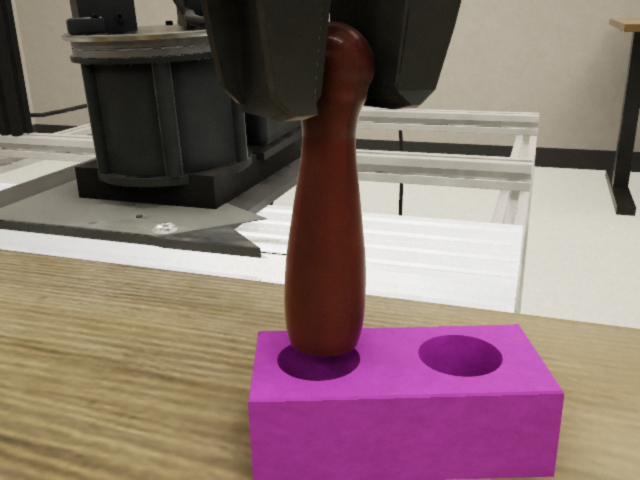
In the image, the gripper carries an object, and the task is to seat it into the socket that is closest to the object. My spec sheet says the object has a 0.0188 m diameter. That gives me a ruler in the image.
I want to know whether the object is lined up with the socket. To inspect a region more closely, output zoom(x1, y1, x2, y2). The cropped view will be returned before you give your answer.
zoom(160, 100, 520, 460)
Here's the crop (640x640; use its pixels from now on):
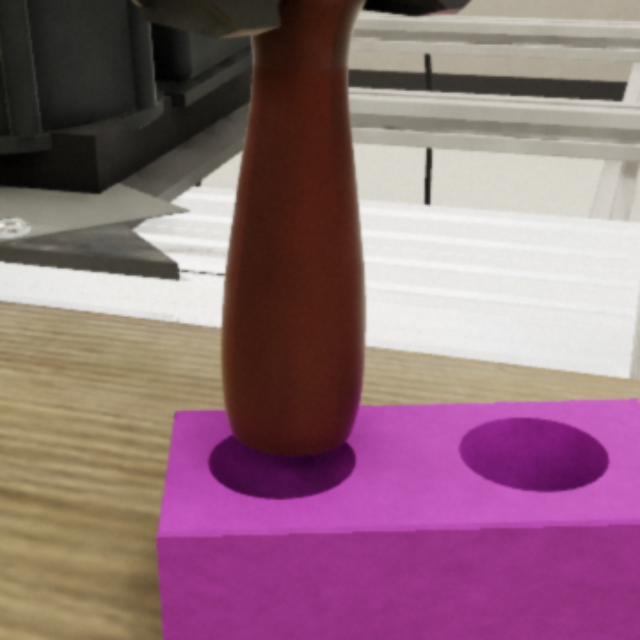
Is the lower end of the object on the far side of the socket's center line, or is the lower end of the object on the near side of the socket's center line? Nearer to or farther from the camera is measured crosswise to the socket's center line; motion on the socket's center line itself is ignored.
Far side
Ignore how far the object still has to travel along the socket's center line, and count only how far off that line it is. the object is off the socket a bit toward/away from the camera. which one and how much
away, 3 mm
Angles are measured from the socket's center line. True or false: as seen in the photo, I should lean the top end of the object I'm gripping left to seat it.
True
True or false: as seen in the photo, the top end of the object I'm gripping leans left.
False
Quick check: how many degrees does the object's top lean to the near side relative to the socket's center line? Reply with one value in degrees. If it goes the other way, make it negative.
-2
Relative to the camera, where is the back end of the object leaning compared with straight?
Away from the camera
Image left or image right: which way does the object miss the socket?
Image right
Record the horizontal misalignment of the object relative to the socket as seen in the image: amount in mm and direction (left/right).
1 mm right
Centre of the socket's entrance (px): (282, 459)
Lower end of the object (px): (291, 429)
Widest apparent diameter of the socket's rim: 148 px
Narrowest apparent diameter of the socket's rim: 75 px
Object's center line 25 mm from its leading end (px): (295, 251)
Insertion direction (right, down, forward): [0.02, 0.94, 0.34]
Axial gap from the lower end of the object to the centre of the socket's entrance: 3 mm
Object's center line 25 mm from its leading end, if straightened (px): (287, 254)
